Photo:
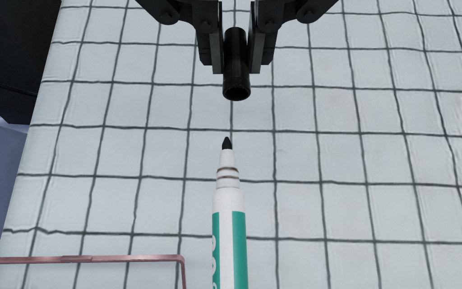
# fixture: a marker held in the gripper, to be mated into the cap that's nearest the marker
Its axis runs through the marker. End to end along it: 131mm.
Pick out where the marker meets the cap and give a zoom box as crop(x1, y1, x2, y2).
crop(150, 70, 280, 200)
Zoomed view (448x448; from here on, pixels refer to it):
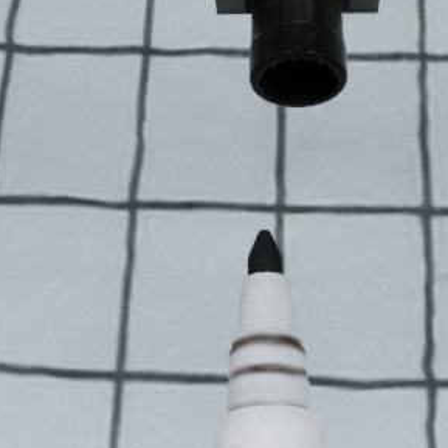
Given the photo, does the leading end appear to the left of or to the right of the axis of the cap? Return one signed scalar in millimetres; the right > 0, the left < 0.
-5.9
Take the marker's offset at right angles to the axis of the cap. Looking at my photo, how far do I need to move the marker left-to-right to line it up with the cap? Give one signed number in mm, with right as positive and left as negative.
+5.9 mm
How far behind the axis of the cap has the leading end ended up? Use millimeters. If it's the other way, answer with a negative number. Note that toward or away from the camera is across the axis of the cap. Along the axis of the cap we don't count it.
-2.0
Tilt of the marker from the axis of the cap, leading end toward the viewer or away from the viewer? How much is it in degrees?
toward, 4 deg
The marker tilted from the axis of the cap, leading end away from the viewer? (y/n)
no
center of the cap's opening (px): [298, 82]
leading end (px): [264, 230]
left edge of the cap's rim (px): [259, 83]
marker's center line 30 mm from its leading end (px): [269, 422]
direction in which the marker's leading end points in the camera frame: [-0.03, -0.93, 0.37]
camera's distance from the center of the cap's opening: 21.8 cm
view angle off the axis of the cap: 56 deg
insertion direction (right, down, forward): [-0.02, -0.90, 0.45]
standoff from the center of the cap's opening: 28.2 mm
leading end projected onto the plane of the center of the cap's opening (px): [262, 76]
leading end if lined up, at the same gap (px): [302, 236]
